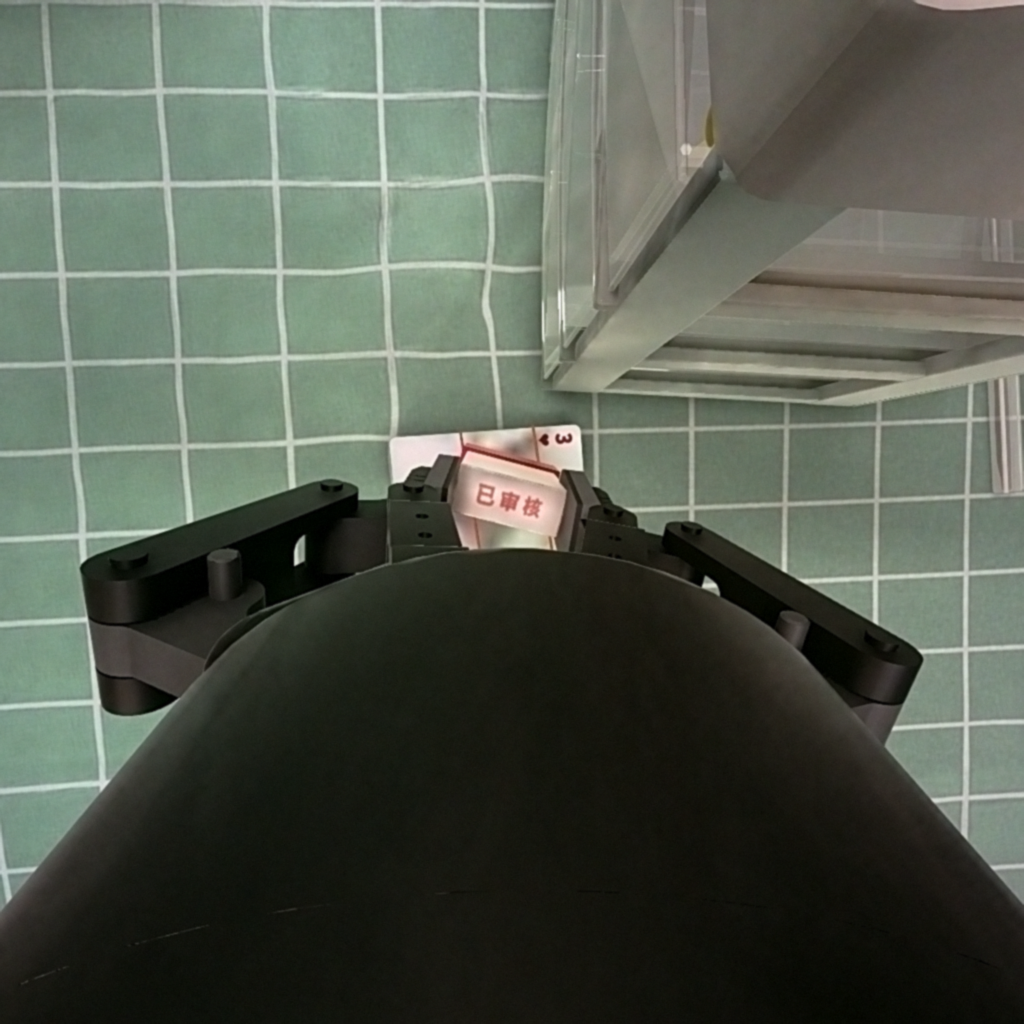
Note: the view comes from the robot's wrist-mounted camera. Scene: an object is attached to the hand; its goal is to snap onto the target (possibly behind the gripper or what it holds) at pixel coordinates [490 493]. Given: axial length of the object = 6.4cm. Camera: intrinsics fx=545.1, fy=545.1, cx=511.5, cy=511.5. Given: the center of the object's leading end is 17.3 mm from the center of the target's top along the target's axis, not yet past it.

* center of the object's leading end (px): (505, 474)
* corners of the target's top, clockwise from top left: (388, 436), (580, 421), (589, 549), (400, 566)
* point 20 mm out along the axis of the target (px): (491, 495)
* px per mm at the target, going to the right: 2.3
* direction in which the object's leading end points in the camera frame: [-0.03, -0.19, 0.98]
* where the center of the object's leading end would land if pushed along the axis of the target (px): (503, 475)
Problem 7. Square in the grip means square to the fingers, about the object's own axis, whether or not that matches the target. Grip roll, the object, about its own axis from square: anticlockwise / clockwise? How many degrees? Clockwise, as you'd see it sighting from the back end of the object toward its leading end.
clockwise, 7.9°
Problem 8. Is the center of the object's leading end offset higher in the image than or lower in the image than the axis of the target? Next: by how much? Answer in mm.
higher, 8 mm
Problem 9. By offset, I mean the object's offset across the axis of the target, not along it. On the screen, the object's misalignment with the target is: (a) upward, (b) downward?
(a) upward
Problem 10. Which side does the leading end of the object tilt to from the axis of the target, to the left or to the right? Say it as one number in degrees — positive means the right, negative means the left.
1.2
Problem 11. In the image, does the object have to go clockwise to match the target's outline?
No.
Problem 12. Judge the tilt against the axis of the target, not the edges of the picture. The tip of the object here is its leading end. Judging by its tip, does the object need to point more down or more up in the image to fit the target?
down
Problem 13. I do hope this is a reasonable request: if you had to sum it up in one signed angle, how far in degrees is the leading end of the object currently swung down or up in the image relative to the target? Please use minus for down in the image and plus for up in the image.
+7.3°
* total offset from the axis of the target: 10 mm
